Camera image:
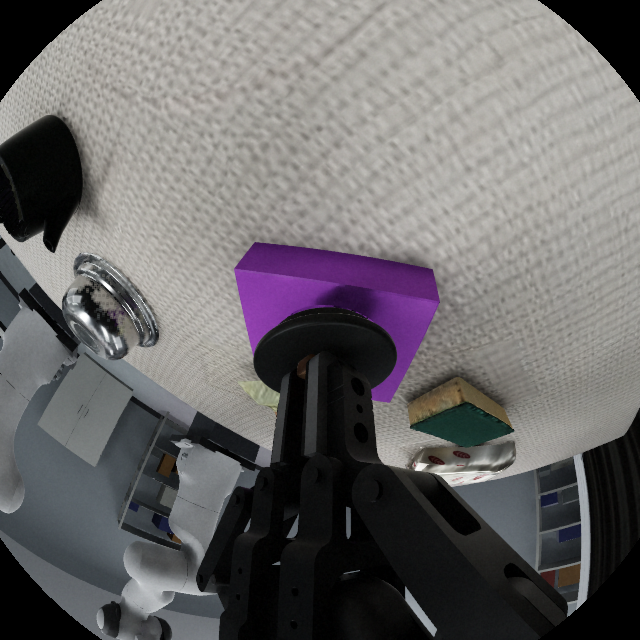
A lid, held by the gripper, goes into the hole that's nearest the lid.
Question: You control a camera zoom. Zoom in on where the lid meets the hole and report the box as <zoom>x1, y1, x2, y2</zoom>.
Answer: <zoom>160, 120, 510, 470</zoom>
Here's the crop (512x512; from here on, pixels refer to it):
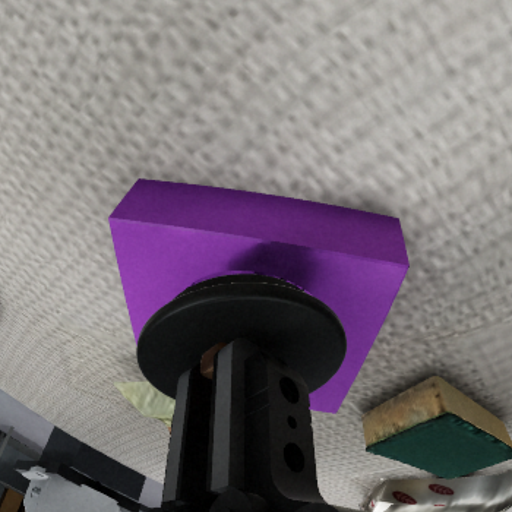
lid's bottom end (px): [240, 331]
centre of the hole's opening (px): [252, 331]
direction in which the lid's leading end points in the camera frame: [-0.04, -0.73, 0.68]
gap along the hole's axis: 22.1 mm
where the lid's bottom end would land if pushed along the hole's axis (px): [252, 281]
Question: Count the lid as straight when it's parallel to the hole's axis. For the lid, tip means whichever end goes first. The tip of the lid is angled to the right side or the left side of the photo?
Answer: It is angled to the left side.
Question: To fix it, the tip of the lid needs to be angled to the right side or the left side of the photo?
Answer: It needs to be angled to the right side.
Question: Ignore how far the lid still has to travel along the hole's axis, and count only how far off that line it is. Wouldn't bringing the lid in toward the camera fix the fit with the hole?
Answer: No
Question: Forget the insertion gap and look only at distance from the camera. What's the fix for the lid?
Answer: Move it away from the camera.
